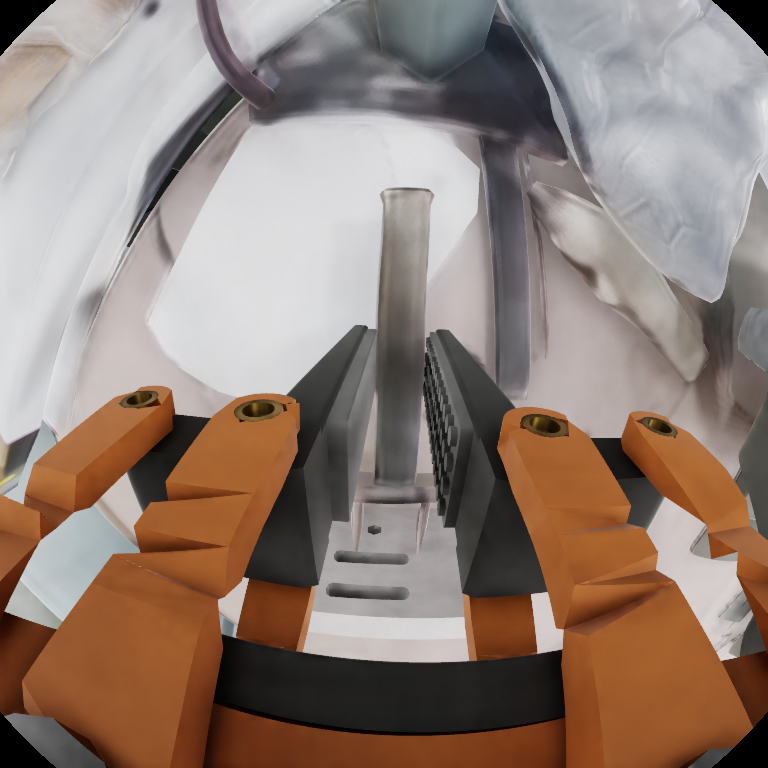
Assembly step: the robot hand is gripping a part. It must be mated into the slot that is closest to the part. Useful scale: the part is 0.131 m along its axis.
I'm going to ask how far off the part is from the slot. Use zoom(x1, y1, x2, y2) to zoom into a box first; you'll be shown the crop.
zoom(190, 280, 550, 640)
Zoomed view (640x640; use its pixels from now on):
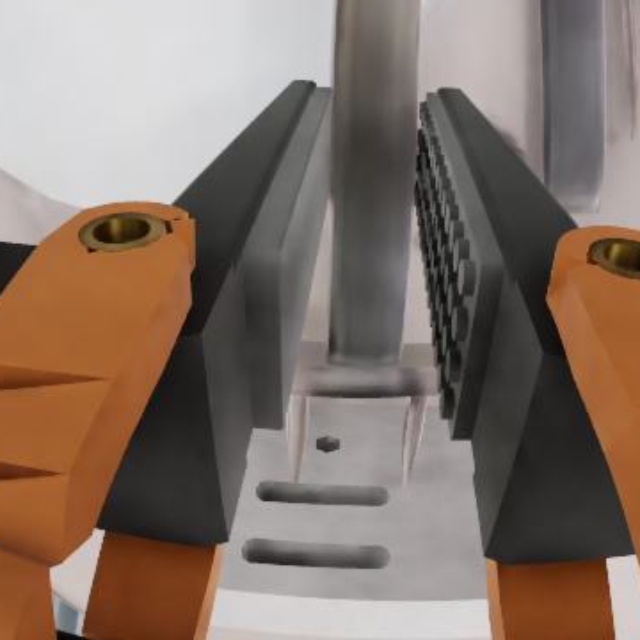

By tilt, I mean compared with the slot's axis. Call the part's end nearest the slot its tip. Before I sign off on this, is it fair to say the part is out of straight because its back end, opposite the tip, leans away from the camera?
Yes

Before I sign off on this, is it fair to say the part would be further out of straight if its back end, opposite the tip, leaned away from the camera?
Yes
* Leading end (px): [349, 484]
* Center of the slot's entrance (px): [322, 494]
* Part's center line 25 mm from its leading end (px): [354, 391]
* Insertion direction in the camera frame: [-0.02, 0.96, 0.27]
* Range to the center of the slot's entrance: 14.6 cm
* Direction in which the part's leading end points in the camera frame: [-0.04, 0.98, 0.20]
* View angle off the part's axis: 50°
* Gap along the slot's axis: 4.0 mm
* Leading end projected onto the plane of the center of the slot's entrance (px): [349, 497]
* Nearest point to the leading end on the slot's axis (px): [322, 482]
